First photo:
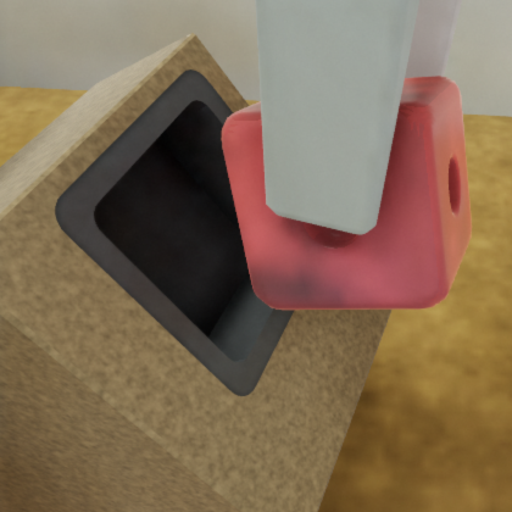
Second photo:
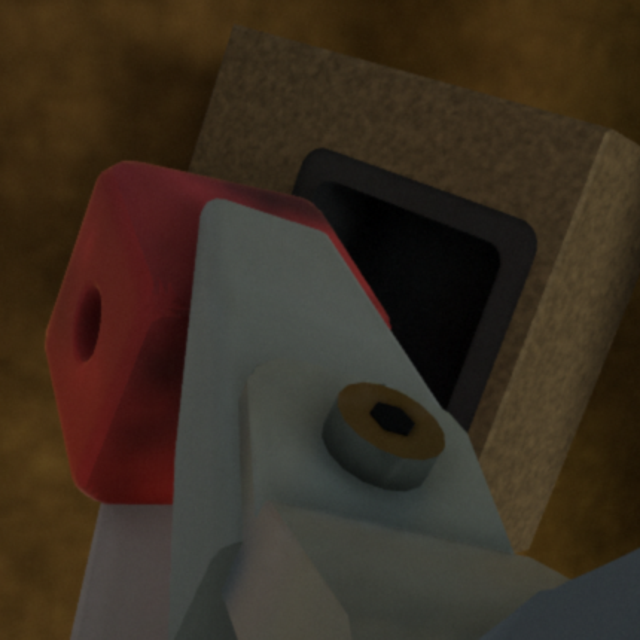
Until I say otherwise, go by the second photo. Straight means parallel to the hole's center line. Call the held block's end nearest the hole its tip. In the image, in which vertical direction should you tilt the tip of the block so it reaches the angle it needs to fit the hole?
Up
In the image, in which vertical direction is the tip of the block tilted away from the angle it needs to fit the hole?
Down
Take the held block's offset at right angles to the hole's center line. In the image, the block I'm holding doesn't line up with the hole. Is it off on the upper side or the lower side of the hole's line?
lower
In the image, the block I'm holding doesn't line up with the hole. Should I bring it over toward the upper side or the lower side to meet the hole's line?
upper
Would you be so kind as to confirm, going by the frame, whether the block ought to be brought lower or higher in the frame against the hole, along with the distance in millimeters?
Higher, 5 mm
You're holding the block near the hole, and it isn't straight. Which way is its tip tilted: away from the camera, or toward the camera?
toward
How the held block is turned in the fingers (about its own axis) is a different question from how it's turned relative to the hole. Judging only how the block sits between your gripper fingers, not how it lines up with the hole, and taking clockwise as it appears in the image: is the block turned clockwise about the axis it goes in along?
Yes
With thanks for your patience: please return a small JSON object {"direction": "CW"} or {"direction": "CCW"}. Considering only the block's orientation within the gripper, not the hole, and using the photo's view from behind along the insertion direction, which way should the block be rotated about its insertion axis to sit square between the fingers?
{"direction": "CCW"}
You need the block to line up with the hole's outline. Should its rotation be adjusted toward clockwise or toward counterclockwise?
It should be adjusted toward counterclockwise.
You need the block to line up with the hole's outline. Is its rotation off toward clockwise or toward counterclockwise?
It's off toward clockwise.
